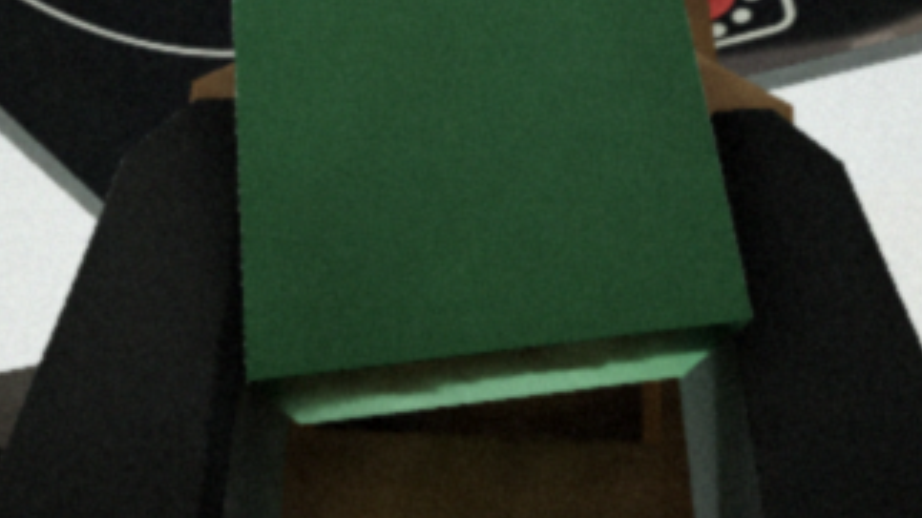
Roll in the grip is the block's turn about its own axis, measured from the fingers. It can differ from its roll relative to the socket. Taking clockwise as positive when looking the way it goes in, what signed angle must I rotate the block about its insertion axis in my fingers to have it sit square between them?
6.9°
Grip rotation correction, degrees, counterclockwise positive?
-6.9°
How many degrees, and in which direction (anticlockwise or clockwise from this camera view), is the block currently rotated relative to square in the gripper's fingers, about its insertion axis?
6.9°, anticlockwise
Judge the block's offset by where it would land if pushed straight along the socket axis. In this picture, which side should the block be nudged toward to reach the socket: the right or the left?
It should be nudged toward the right.
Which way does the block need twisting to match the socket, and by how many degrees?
Clockwise, 9.6°
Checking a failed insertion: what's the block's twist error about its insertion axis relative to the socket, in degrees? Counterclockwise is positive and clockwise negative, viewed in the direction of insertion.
9.6°
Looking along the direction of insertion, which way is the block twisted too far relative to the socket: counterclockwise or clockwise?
counterclockwise
